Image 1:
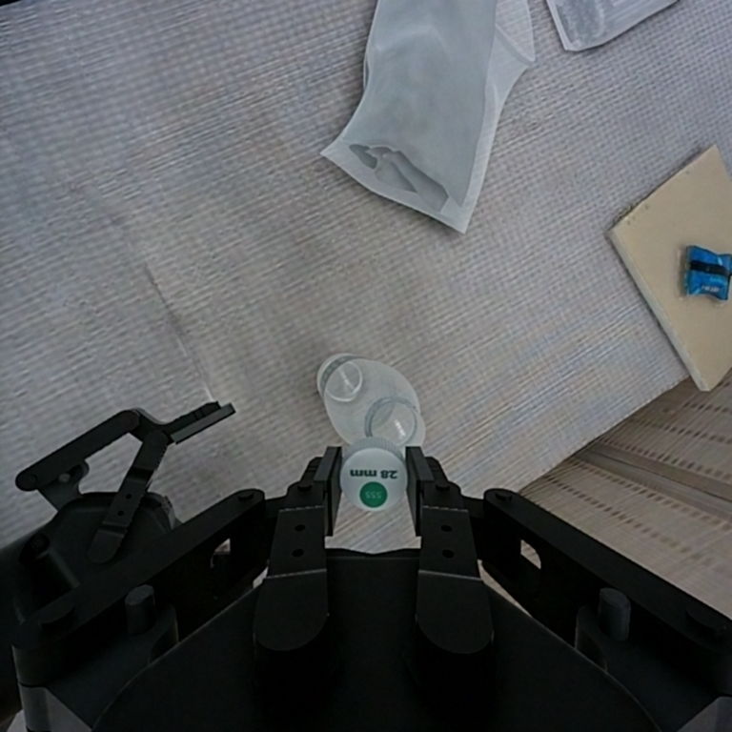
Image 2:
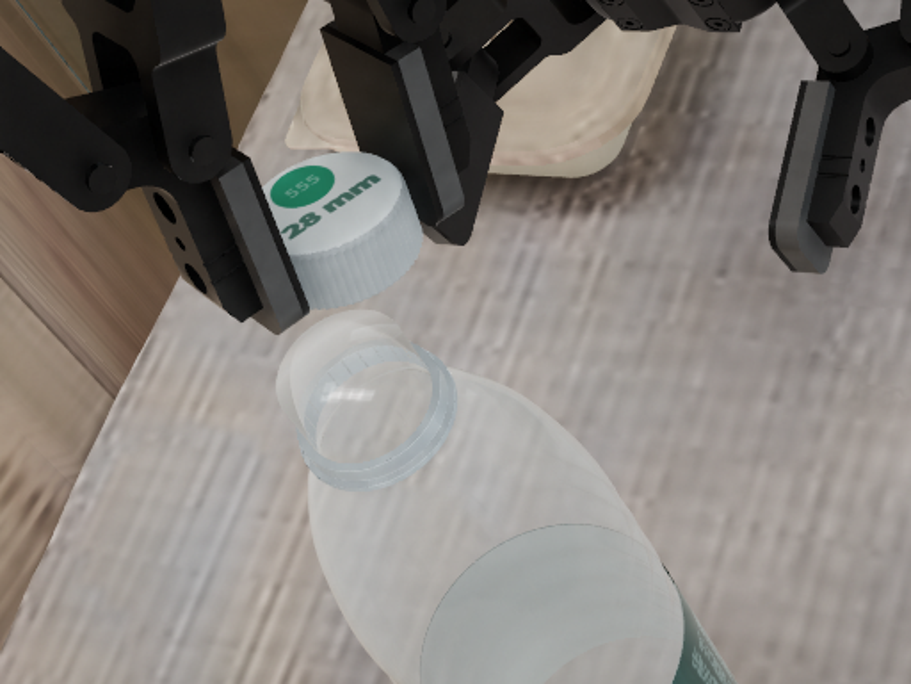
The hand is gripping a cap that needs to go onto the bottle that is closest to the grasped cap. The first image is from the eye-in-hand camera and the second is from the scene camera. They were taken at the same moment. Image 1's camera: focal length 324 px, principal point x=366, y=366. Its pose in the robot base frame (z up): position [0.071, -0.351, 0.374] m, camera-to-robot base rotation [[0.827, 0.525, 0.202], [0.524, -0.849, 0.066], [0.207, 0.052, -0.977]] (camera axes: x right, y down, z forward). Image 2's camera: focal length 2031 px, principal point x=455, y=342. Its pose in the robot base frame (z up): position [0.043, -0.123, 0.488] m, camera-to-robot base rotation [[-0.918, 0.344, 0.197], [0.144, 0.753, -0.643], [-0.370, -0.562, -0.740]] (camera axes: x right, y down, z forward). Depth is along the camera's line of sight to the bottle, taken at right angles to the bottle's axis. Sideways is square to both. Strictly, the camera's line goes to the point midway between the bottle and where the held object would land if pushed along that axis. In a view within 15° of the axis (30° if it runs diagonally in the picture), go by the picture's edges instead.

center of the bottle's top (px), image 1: x=401, y=432
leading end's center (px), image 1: x=373, y=467
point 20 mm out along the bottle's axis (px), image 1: x=415, y=443
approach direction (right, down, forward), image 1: [-0.21, -0.05, 0.98]
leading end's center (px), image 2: x=343, y=255
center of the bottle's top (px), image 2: x=340, y=367
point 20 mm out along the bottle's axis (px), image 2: x=293, y=304
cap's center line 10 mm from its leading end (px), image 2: x=328, y=213
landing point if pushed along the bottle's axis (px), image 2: x=355, y=273
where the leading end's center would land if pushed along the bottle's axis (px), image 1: x=371, y=462
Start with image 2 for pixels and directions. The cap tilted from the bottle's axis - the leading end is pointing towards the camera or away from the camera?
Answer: towards
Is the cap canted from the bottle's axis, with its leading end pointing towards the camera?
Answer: yes
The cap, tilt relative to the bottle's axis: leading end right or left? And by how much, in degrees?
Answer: left, 12°
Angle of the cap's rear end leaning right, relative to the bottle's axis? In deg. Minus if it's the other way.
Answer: 12
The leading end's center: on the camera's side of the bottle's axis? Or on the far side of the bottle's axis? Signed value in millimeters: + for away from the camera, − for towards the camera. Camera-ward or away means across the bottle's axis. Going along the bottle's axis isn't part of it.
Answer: 17.6
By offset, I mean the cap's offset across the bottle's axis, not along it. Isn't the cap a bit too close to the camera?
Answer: No
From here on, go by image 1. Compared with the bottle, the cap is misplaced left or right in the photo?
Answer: Left
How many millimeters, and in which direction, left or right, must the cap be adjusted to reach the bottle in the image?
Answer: 15.8 mm, right
